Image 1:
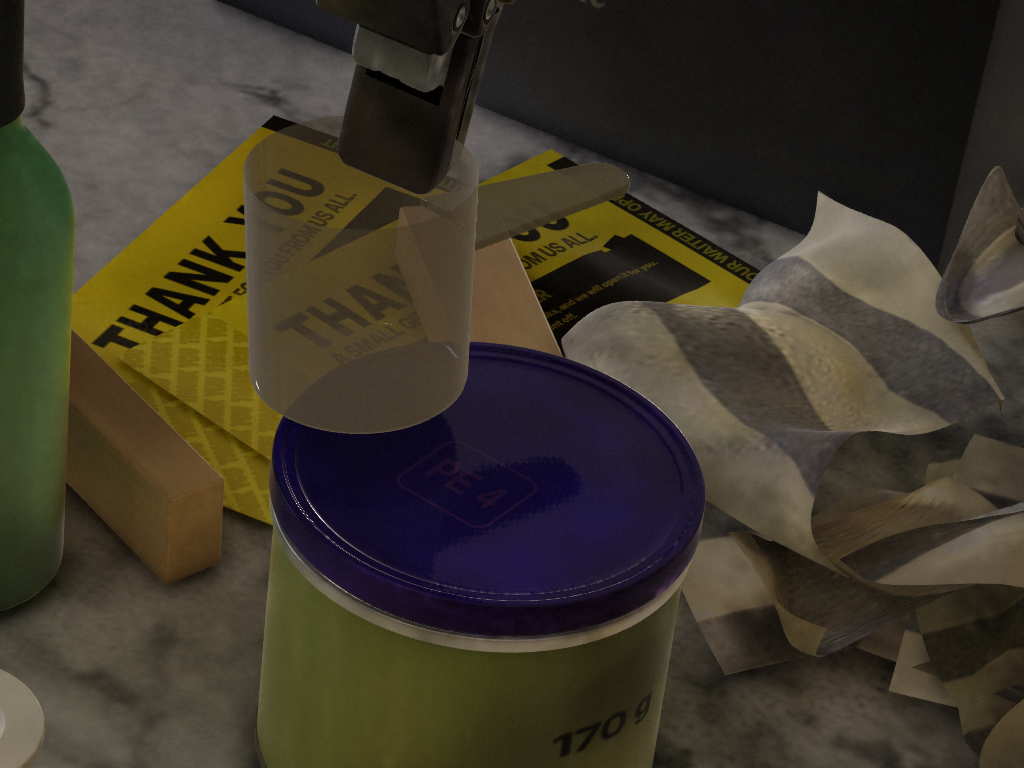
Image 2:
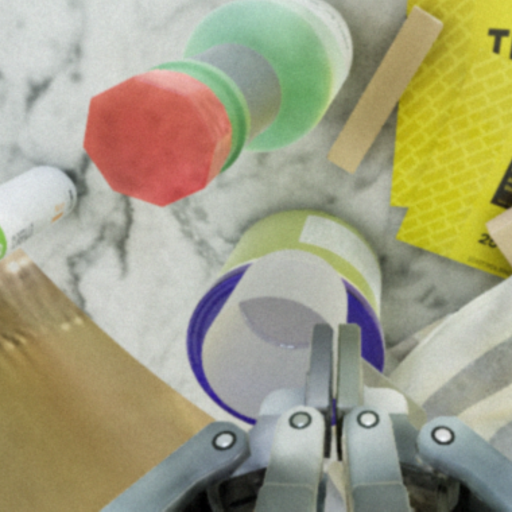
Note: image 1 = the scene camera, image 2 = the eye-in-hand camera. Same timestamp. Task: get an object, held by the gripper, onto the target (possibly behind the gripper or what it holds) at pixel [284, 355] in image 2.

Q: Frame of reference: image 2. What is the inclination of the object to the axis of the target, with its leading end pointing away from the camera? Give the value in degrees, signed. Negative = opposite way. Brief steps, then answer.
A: Leading end at (293, 298)
30 mm back along its center line: (281, 335)
If it were straight, that would be at (279, 342)
The difference has a component of 6.8 px toward the camera
At about 2.38 px/mm, that's 6.8 / 2.38 = 2.9 mm
Its back end leans asin(2.9 / 30) = 6° that way, so its leading end points away from the camera
Final answer: +6

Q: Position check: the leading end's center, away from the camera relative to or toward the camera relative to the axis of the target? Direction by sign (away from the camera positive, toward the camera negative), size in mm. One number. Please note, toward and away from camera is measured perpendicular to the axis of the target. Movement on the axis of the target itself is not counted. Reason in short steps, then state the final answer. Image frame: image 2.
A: Image 2: leading end at (293, 298), target at (284, 355)
Image 1: leading end at (358, 379), target at (489, 469)
Let g be the gap along the axis, d the offset away from image 2's camera, and s the offset to the right in image 2
s ≈ -3.3 mm
In image 2 it looks -21.9 mm out along the axis: 0.6 g + 0.8 d + 0.01 s = -21.9
In image 1 it looks 14.4 mm out along the axis: 0.8 g - 0.34 d + 0.49 s = 14.4
Solving: g = 6.4 mm, d = -32.1 mm
Final answer: -32.1

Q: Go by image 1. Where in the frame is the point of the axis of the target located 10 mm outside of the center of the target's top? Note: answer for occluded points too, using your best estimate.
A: (495, 428)

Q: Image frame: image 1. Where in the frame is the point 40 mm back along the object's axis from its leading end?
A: (360, 205)

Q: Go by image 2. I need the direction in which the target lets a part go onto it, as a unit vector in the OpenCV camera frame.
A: [0.05, -0.38, 0.92]

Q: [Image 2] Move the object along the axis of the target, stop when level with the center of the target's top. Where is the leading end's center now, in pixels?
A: (295, 291)

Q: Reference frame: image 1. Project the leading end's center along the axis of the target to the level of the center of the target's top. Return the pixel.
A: (355, 405)

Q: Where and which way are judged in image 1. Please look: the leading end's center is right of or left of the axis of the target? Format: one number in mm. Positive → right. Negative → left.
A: -28.1

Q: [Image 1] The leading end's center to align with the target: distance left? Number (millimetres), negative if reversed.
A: -28.1
